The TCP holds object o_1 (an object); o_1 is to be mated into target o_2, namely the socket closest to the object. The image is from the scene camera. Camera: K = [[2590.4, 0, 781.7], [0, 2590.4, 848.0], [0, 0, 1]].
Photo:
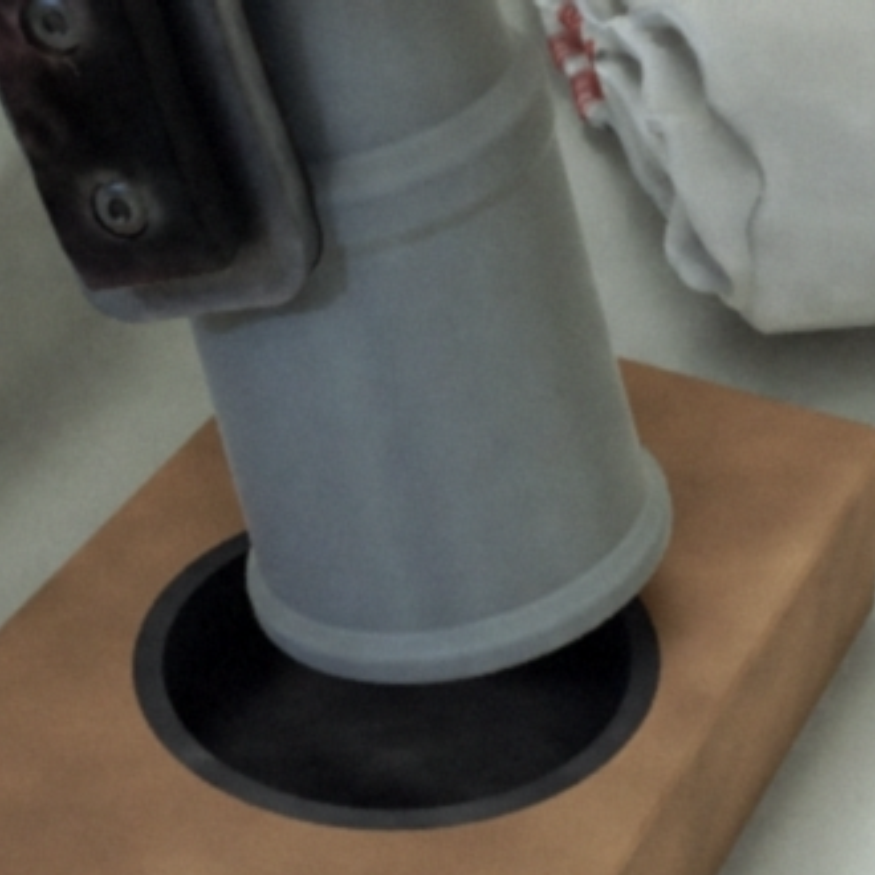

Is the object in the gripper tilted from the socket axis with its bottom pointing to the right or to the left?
Right
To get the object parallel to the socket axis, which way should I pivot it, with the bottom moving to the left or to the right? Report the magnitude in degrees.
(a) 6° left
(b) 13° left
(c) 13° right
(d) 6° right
b
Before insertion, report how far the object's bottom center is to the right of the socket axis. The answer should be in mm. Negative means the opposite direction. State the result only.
7
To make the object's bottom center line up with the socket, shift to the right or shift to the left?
Left
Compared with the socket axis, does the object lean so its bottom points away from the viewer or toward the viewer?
Toward
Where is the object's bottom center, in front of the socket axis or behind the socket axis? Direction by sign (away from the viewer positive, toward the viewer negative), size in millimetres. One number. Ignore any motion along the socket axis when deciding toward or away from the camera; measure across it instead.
9
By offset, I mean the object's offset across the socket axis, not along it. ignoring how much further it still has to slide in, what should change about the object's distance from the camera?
make it closer
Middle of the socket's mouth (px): [400, 652]
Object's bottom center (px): [463, 554]
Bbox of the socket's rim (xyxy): [162, 515, 631, 809]
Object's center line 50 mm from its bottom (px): [341, 115]
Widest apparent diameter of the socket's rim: 469 px
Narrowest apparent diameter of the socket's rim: 294 px
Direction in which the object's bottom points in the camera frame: [0.15, 0.74, 0.66]
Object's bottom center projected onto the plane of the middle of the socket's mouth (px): [464, 600]
